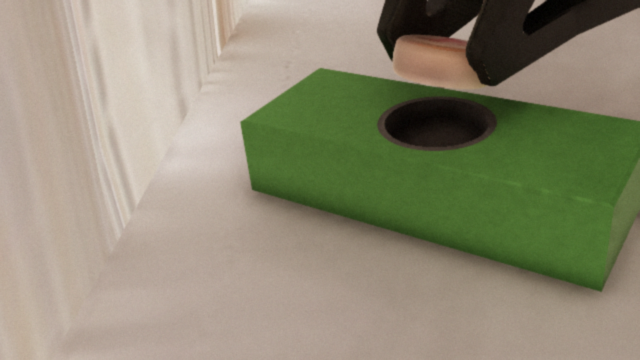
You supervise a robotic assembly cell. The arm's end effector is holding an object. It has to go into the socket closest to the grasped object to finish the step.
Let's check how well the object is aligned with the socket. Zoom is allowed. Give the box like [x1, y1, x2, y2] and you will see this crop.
[320, 0, 540, 220]
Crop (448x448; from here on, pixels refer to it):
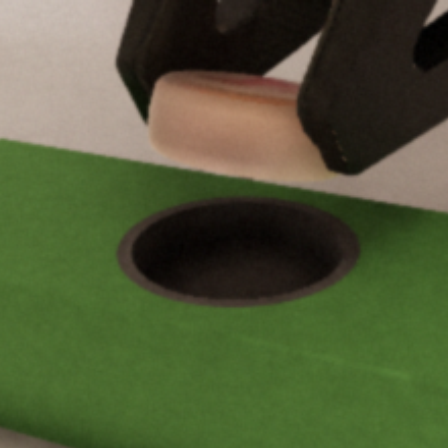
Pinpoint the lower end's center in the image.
[244, 161]
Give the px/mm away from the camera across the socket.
3.4
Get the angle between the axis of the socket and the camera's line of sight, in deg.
63°
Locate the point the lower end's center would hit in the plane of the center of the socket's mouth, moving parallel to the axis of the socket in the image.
[245, 242]
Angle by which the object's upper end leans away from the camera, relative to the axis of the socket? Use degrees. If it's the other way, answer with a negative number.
14
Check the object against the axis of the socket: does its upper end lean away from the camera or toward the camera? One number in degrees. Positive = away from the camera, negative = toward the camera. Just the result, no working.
14
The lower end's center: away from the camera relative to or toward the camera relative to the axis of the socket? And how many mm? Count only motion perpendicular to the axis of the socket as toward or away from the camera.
Away, 1 mm
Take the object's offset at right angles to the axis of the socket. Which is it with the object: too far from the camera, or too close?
Too far from the camera, 1 mm.
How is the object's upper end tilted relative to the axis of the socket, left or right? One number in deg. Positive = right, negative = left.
10
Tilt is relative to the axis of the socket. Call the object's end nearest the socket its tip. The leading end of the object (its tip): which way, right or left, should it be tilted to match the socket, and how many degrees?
Right, 10°
